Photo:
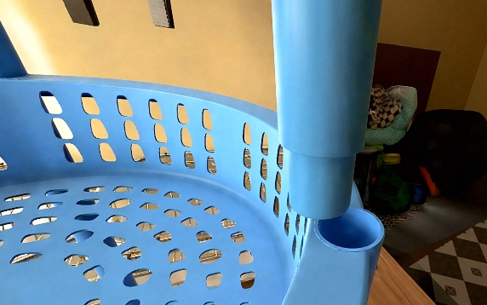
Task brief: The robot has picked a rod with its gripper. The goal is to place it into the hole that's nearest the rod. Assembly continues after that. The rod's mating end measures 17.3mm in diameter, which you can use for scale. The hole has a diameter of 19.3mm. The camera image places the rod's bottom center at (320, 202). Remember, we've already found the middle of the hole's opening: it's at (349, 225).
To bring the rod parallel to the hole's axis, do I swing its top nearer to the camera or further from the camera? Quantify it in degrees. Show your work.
If it were straight, the rod would be seen about 55° from end-on
It's seen about 58° from end-on
Its top leans 58 - 55 = 3° further from the camera, so its bottom points nearer to the camera
So: nearer, 3°
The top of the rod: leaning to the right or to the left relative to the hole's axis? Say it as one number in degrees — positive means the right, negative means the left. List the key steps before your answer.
Bottom at (320, 202)
30 mm back along its center line: (324, 92)
If it were straight, that would be at (326, 94)
The difference has a component of 2.2 px to the left
At about 4.45 px/mm, that's 2.2 / 4.45 = 0.5 mm
Its top leans asin(0.5 / 30) = 1° that way, so its bottom points to the right
So: -1
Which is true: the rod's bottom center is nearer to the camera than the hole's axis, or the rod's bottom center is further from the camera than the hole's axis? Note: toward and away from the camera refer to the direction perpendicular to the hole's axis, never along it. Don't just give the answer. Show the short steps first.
Bottom at (320, 202), hole at (349, 225)
Gap along the axis ≈ 9.4 mm
Pushed straight in, it lands at (318, 227)
Its miss has a component of 4.4 px nearer to the camera
Scale that way ≈ 2.08 px/mm
Offset = 4.4 / 2.08 = 2.1 mm
So: nearer
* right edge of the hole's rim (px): (379, 228)
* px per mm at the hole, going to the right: 3.1
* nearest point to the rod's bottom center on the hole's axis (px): (353, 201)
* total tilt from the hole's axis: 3°
